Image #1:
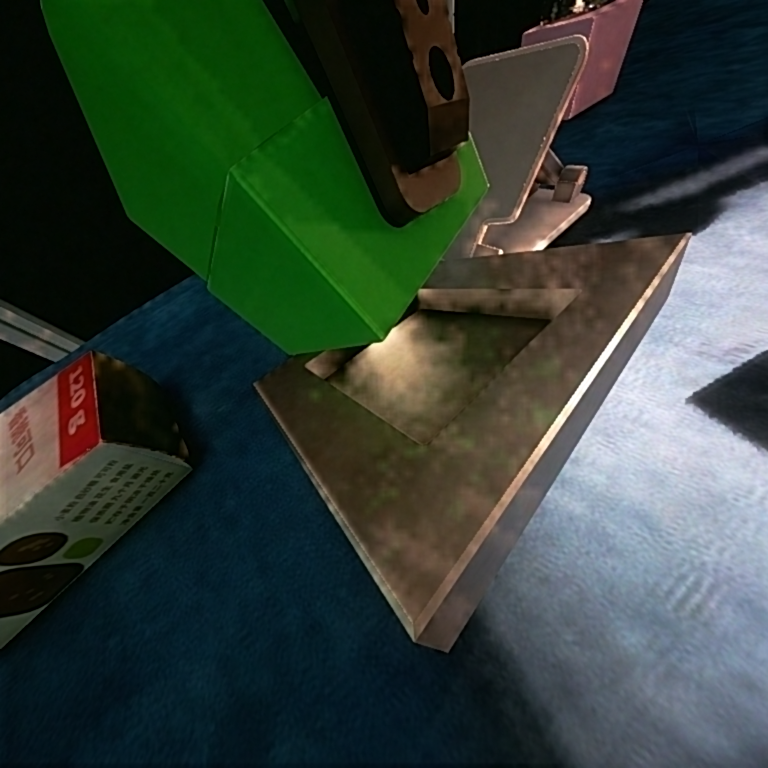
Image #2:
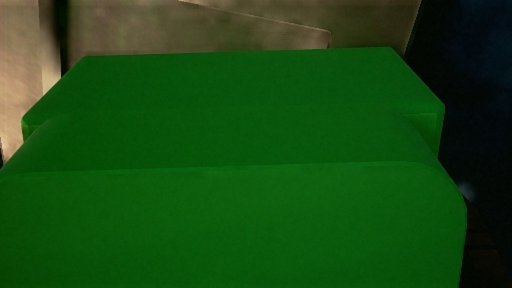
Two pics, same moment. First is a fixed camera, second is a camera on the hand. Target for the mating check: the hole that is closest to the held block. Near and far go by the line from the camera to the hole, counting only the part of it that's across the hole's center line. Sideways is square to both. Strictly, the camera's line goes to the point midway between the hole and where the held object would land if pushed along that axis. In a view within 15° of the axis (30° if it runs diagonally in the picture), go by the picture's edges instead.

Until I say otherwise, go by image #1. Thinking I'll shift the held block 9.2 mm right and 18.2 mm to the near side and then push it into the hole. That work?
Not yet. Tilt the held block's back end 17° right, pivoting on its leading end. Twist it 10° clockwise, as seen from its back end. Then make that move, and slide it straight in.
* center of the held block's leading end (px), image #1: [372, 287]
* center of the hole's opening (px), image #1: [417, 334]
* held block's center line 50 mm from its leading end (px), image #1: [247, 129]
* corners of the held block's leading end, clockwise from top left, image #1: [364, 264], [490, 188], [392, 344], [290, 356]
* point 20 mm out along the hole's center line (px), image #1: [398, 275]
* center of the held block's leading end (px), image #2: [235, 183]
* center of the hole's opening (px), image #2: [169, 119]
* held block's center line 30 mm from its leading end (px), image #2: [232, 259]
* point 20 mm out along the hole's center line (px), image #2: [143, 169]
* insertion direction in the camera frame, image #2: [0.17, -0.58, 0.79]
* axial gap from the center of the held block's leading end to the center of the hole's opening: 15.1 mm
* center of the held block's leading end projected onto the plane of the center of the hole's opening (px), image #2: [247, 145]
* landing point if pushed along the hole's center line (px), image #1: [386, 323]

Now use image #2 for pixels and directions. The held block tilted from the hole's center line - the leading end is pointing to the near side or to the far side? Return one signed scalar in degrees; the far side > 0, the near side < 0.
16

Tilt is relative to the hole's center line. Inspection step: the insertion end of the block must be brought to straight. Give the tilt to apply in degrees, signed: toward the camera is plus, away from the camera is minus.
16°
